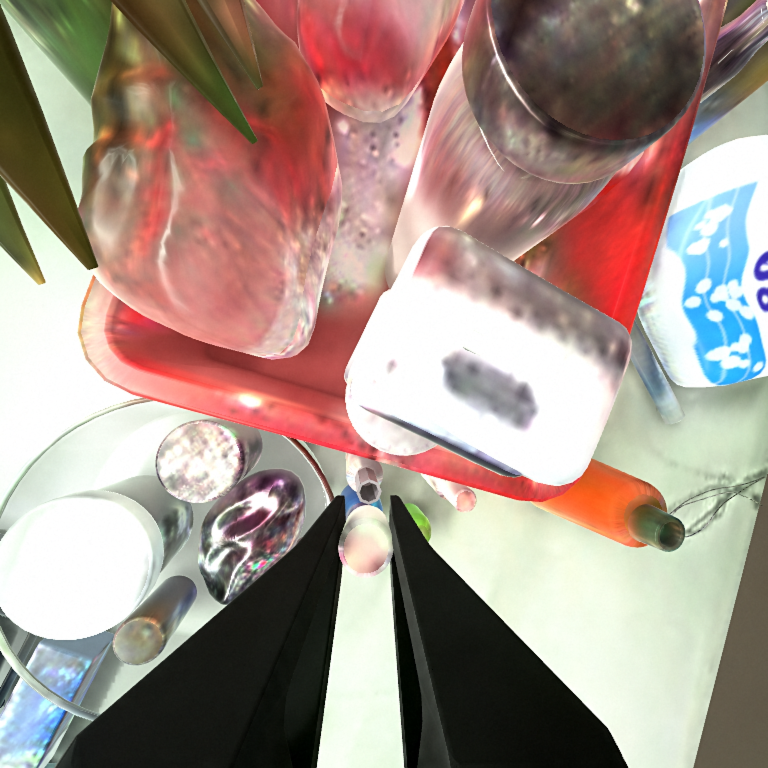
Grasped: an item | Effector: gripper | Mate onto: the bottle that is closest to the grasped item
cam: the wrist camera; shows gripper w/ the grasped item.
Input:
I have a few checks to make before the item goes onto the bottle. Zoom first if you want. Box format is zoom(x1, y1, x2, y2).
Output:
zoom(250, 430, 430, 610)
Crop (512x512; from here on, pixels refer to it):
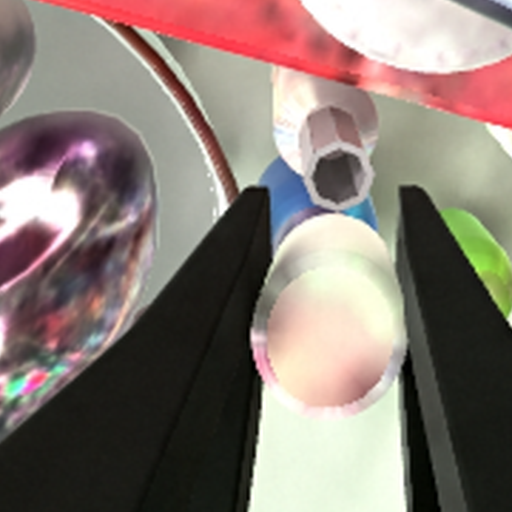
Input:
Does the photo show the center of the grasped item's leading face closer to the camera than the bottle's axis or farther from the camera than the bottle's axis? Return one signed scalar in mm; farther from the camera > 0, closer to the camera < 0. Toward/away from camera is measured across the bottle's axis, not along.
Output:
0
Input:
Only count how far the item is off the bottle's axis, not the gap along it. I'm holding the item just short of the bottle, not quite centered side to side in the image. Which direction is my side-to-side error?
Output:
Leftward.
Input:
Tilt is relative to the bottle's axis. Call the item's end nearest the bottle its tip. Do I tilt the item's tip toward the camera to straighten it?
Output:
Yes.
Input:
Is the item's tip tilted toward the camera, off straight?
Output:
No.
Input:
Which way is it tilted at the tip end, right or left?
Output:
right
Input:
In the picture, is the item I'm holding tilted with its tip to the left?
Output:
No
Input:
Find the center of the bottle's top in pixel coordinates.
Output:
(338, 176)
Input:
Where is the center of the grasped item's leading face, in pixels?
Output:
(332, 278)
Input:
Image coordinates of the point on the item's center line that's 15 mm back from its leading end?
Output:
(331, 308)
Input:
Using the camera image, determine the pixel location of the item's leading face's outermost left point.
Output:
(271, 294)
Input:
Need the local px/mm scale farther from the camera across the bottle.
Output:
5.6
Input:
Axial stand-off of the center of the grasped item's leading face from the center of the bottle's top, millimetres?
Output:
35 mm
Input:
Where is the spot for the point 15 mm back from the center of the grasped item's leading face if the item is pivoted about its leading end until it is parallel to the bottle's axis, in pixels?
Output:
(342, 340)
